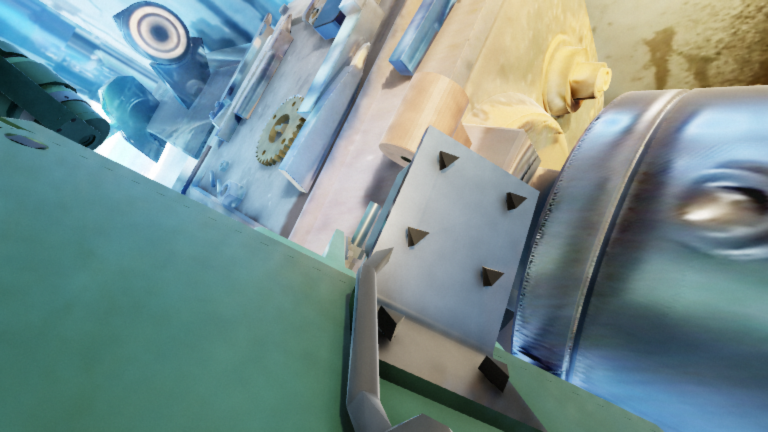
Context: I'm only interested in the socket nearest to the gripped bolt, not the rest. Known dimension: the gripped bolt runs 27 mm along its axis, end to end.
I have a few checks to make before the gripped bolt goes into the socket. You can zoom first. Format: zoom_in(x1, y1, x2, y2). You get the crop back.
zoom_in(280, 110, 470, 300)
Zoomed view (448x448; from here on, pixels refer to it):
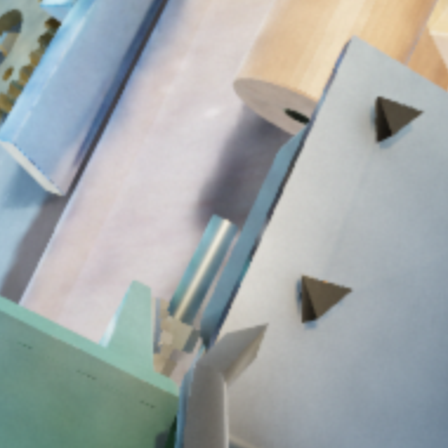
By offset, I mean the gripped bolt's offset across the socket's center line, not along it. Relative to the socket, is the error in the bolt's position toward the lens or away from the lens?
Toward the lens
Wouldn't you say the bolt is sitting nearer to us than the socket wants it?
Yes
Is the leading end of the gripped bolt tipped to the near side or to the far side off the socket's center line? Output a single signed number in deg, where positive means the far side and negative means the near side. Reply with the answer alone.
0
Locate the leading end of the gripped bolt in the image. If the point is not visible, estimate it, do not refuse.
(225, 221)
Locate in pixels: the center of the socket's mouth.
(298, 117)
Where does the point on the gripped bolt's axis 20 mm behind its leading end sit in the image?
(182, 310)
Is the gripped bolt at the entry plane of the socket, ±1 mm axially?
no
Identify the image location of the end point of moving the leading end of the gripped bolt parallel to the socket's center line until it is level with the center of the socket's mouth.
(284, 102)
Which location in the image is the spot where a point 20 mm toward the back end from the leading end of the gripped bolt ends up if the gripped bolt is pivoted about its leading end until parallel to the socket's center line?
(181, 310)
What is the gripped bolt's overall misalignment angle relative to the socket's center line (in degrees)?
0°
